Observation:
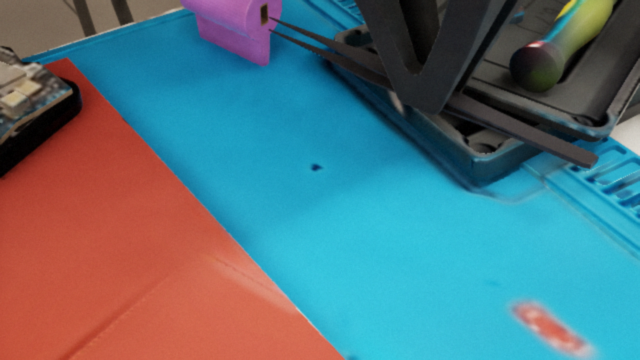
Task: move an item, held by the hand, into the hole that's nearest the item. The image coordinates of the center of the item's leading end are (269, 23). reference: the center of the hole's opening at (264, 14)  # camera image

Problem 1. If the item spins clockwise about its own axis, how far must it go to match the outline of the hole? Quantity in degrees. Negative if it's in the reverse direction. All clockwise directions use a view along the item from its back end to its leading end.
-8
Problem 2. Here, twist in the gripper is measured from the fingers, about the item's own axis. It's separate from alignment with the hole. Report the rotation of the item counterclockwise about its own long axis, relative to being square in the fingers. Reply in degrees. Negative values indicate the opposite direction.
-7
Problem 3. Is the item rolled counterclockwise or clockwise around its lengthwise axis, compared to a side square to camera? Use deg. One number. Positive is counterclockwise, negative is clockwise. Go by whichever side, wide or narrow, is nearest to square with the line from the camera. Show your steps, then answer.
Across its leading end, its midline runs from (268, 30) to (269, 16)
Square to the camera, that would run from (266, 30) to (271, 16)
So it's rolled about 31° counterclockwise
Answer: 31
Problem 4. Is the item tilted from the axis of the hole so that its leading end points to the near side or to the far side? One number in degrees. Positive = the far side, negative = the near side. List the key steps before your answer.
If it were straight, the item would be seen about 54° from end-on
It's seen about 53° from end-on
Its back end leans 54 - 53 = 1° to the near side, so its leading end points to the far side
Answer: 1
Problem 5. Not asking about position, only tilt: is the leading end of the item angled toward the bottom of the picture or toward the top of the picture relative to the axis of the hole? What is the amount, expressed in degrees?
Down, 1 degree
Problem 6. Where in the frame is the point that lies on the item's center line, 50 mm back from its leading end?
(381, 71)
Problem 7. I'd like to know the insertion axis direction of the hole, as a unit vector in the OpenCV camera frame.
[-0.78, -0.42, 0.47]
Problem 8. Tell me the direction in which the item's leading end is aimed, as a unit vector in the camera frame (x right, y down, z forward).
[-0.77, -0.41, 0.49]
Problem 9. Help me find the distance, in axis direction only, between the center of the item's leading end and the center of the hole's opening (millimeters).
2.5 mm
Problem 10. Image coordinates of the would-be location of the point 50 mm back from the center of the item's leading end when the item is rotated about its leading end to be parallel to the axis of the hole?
(382, 73)
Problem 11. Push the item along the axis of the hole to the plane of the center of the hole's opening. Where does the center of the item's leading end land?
(264, 21)
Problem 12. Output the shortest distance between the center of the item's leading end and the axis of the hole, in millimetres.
2.7 mm
